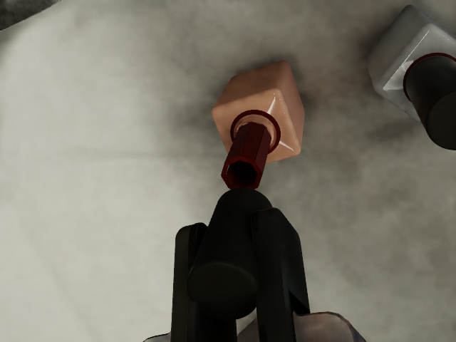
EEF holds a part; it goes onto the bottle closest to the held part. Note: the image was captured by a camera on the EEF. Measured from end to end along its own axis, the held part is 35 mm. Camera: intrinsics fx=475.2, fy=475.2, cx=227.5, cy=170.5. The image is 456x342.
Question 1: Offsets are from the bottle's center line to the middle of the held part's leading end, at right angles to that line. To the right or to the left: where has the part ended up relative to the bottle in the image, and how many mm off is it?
To the right, 4.2 mm

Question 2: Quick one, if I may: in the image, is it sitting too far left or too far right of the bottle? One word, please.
right
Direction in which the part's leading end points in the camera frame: [0.18, -0.44, 0.88]
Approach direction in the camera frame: [0.18, -0.45, 0.87]
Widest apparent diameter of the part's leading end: 59 px
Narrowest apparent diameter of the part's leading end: 49 px
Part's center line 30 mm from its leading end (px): (225, 279)

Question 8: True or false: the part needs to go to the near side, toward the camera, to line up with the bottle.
True

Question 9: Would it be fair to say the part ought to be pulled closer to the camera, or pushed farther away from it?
pulled
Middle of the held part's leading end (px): (244, 212)

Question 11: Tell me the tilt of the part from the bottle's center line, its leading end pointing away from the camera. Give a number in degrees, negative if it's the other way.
1
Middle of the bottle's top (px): (241, 174)
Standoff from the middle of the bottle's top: 10.5 mm
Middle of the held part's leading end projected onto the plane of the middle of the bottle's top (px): (249, 194)
